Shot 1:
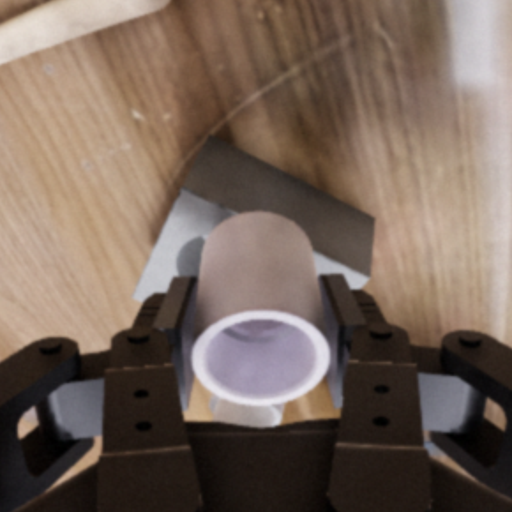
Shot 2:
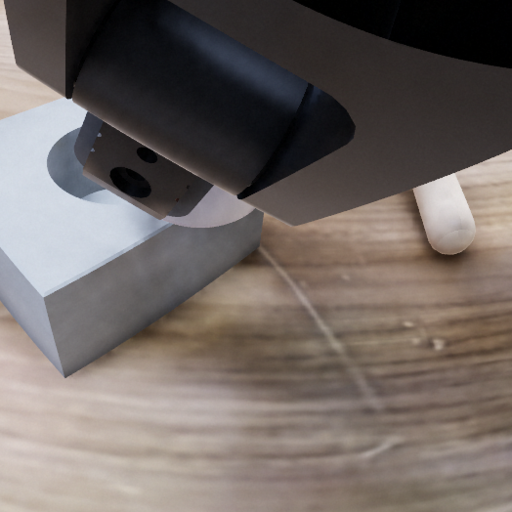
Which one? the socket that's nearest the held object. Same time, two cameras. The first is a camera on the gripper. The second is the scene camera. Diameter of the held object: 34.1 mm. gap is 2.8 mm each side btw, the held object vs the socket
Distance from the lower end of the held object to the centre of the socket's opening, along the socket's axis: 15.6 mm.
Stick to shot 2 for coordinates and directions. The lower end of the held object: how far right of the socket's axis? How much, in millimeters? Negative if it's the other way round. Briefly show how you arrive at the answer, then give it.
Leading end at [195, 162], socket at [119, 157]
Gap along the axis ≈ 15.6 mm
Pushed straight in, it lands at [194, 215]
Its miss has a component of 72.8 px right
Scale that way ≈ 3.99 px/mm
Offset = 72.8 / 3.99 = 18.2 mm
So: 18.2
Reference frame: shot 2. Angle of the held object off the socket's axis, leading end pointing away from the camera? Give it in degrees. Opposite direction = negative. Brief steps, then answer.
Leading end at [195, 162]
10 mm back along its center line: [200, 132]
If it were straight, that would be at [196, 124]
The difference has a component of 7.1 px toward the camera
At about 2.61 px/mm, that's 7.1 / 2.61 = 2.7 mm
Its tail end leans asin(2.7 / 10) = 16° that way, so its leading end points away from the camera
So: 16
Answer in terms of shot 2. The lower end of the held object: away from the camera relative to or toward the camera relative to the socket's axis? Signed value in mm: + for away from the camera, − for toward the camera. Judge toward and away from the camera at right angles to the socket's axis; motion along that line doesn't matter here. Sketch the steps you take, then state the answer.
Shot 2: leading end at [195, 162], socket at [119, 157]
Shot 1: leading end at [257, 258], socket at [228, 275]
Let g be the gap along the axis, d the offset away from shot 2's camera, and s the offset to the right in shot 2
s ≈ 18.2 mm
In shot 2 it looks -2.1 mm out along the axis: 0.81 g + 0.58 d - 0.04 s = -2.1
In shot 1 it looks 6.7 mm across the axis (right is positive): -0.76 d - 0.65 s = 6.7
Solving: g = 15.8 mm, d = -24.4 mm
So: -24.4
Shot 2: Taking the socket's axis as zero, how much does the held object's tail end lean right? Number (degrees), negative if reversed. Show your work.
Leading end at [195, 162]
10 mm back along its center line: [200, 132]
If it were straight, that would be at [196, 124]
The difference has a component of 2.6 px right
At about 4.84 px/mm, that's 2.6 / 4.84 = 0.5 mm
Its tail end leans asin(0.5 / 10) = 3° that way, so its leading end points left
So: 3
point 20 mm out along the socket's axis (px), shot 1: [213, 317]
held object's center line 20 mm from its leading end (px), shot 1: [258, 300]
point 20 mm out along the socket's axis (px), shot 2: [116, 92]
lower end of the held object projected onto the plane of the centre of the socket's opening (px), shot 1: [267, 225]
